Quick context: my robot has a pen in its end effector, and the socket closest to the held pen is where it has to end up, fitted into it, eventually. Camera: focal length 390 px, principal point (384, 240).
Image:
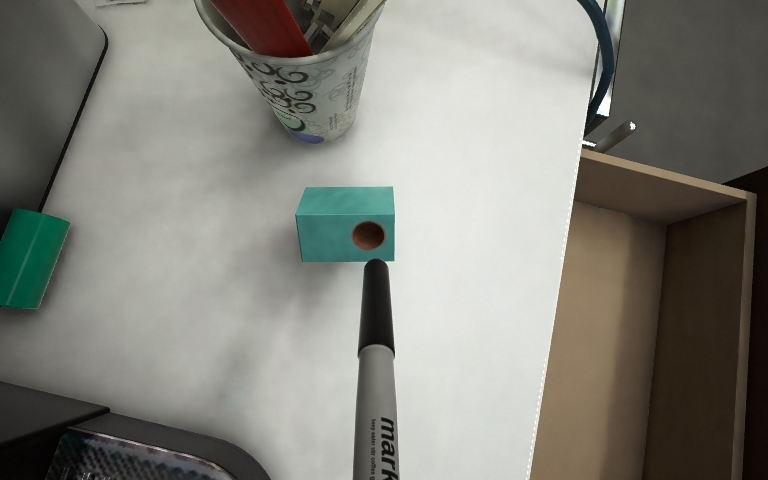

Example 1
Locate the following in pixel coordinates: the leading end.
(376, 265)

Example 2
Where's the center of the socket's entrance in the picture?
(368, 235)

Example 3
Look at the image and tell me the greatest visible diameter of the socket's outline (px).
31 px

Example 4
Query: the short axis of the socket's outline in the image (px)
27 px

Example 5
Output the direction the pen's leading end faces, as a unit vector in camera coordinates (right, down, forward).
[-0.02, -0.53, 0.85]

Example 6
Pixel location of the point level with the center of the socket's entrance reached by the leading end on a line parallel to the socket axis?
(376, 233)

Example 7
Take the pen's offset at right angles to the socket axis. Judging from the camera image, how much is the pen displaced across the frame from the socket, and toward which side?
4.1 mm toward the right

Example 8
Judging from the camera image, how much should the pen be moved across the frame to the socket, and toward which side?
4.1 mm toward the left

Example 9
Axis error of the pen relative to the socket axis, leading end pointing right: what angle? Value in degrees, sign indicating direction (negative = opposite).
-1
